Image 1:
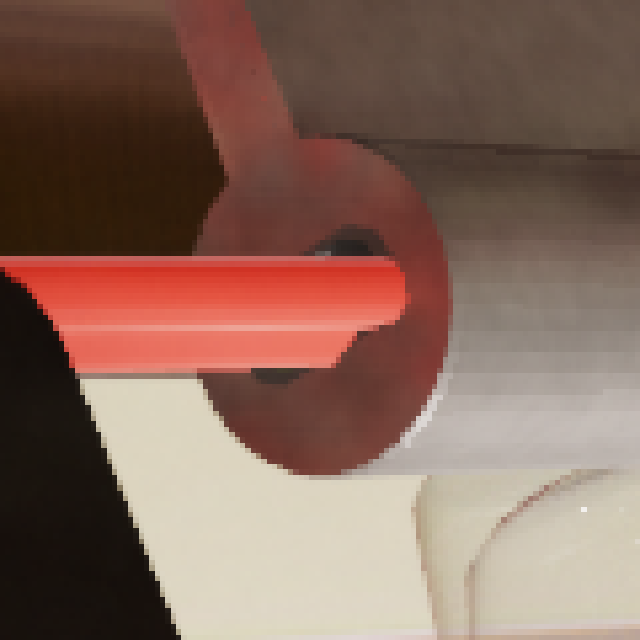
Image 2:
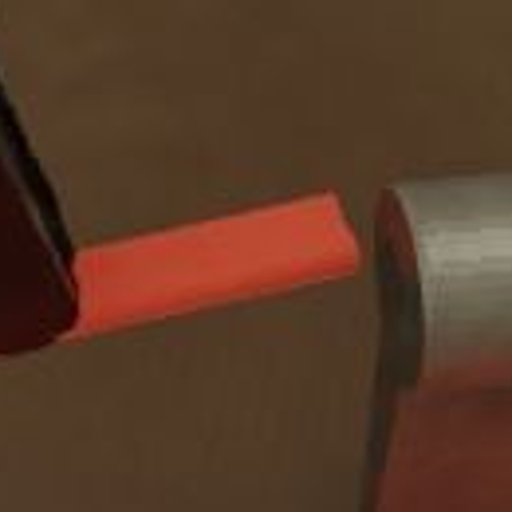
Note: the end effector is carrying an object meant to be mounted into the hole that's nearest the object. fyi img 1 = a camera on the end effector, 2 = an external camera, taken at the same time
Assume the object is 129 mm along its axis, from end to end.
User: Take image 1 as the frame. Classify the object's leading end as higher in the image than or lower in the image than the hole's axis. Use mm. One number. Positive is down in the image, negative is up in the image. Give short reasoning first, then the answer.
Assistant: Leading end at [352, 312], hole at [315, 306]
Gap along the axis ≈ 3.0 mm
Pushed straight in, it lands at [398, 313]
Its miss has a component of 6.3 px down in the image
Scale that way ≈ 24.35 px/mm
Offset = 6.3 / 24.35 = 0.3 mm
Answer: 0.3

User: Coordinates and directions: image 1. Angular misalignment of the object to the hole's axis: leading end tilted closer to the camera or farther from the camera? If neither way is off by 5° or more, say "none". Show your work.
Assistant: If it were straight, the object would be seen about 38° from end-on
It's seen about 46° from end-on
Its tail end leans 46 - 38 = 8° farther from the camera, so its leading end points closer to the camera
Answer: closer

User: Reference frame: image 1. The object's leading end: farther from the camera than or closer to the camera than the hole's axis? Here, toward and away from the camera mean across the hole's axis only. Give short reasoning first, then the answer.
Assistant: Image 1: leading end at [352, 312], hole at [315, 306]
Image 2: leading end at [345, 232], hole at [397, 288]
Let g be the gap along the axis, d the offset away from image 1's camera, and s the offset downward in image 1
s ≈ 0.3 mm
In image 1 it looks -1.5 mm out along the axis: 0.62 g + 0.78 d = -1.5
In image 2 it looks 3.0 mm out along the axis: 0.98 g - 0.04 d - 0.2 s = 3.0
Solving: g = 2.9 mm, d = -4.3 mm
Answer: closer
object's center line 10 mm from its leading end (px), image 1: [166, 314]
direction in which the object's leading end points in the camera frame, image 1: [0.74, 0.02, 0.67]
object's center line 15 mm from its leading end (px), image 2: [135, 279]
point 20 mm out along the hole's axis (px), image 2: [108, 316]
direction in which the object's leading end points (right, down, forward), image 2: [0.97, -0.22, -0.02]
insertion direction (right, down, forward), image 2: [0.99, -0.10, -0.07]
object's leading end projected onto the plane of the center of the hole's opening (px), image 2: [388, 227]

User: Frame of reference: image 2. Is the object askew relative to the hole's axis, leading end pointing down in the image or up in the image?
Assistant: up
